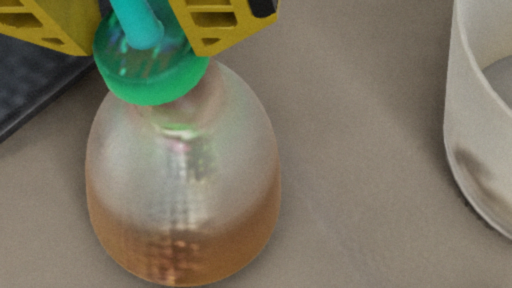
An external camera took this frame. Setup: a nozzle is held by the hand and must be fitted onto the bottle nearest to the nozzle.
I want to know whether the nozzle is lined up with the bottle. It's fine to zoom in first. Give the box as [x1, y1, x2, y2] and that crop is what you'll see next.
[80, 0, 300, 220]
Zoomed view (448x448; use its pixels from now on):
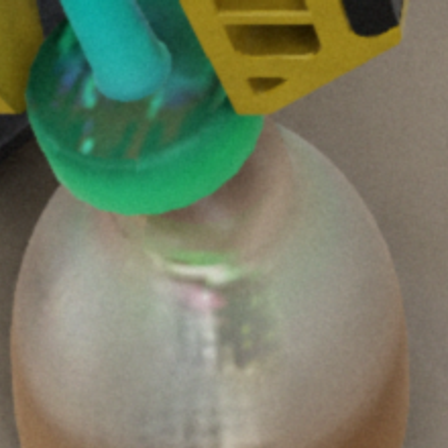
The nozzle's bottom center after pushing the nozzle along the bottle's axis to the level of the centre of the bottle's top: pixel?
[158, 144]
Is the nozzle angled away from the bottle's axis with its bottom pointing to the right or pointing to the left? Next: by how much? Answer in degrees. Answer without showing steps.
Right, 11°
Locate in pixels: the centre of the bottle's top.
[198, 151]
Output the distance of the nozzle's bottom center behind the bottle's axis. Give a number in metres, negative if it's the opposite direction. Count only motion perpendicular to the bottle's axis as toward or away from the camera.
+0.002
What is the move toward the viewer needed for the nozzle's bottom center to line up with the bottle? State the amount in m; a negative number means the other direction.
+0.002
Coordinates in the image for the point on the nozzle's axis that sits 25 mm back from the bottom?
[108, 14]
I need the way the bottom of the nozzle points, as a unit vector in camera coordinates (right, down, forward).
[0.16, 0.49, 0.86]
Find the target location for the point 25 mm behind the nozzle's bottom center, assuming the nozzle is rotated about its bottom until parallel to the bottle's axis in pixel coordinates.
[143, 15]
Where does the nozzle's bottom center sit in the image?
[155, 121]
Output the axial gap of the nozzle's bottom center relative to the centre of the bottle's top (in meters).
0.006 m
